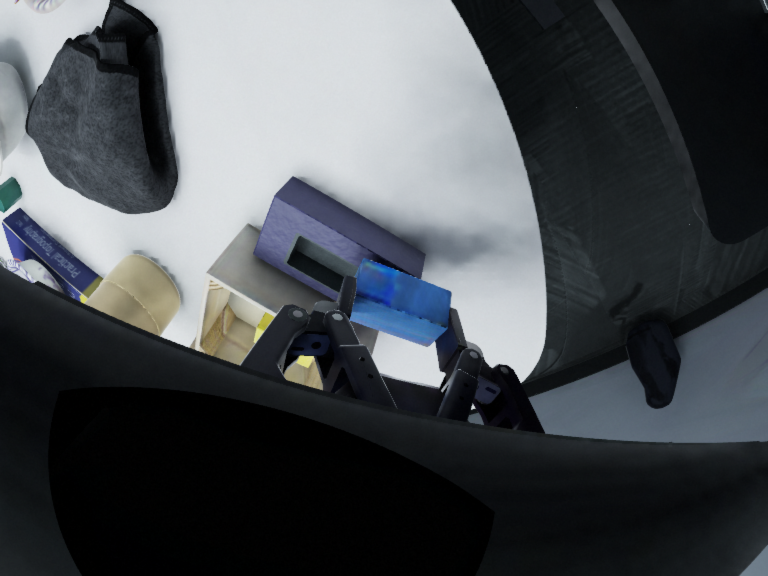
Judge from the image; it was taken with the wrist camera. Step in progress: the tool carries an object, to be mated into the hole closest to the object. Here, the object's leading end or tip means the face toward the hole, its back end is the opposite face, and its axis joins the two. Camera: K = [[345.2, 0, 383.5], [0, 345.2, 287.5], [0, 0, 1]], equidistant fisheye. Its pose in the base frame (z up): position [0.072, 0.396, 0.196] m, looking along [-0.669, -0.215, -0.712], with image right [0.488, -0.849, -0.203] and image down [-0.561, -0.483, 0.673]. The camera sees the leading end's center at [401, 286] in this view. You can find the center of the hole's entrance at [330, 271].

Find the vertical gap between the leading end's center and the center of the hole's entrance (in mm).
8.0 mm
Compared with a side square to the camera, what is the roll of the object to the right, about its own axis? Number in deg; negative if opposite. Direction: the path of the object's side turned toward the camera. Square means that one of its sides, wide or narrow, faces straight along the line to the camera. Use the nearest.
+15
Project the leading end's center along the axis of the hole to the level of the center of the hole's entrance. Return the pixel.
[403, 278]
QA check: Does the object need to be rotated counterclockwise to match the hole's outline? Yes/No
No
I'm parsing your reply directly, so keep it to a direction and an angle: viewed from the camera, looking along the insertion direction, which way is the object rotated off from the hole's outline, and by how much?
counterclockwise 9°
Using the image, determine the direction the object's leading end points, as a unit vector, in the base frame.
[0.13, 0.09, -0.99]
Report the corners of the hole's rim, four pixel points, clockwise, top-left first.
[299, 235], [378, 280], [358, 303], [286, 263]
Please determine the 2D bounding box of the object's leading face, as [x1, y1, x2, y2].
[351, 256, 453, 313]
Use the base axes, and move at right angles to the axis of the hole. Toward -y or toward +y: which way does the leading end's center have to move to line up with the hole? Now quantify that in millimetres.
+y, 42.3 mm
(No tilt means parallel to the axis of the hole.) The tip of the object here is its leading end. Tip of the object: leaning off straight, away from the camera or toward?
Toward
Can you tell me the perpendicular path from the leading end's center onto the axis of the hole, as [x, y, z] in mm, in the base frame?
[-26.9, 42.3, 0.0]
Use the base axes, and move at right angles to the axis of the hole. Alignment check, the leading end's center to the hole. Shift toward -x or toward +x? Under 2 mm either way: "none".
-x
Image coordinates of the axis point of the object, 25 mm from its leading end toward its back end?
[394, 319]
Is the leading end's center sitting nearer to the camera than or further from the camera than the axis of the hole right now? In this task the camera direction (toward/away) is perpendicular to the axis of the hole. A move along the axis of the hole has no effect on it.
Nearer
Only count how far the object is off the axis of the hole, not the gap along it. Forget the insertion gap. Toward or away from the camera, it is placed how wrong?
Too much toward the camera
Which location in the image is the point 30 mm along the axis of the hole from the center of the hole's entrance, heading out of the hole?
[315, 302]
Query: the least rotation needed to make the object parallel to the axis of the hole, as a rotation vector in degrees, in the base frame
[-5, 7, 0]
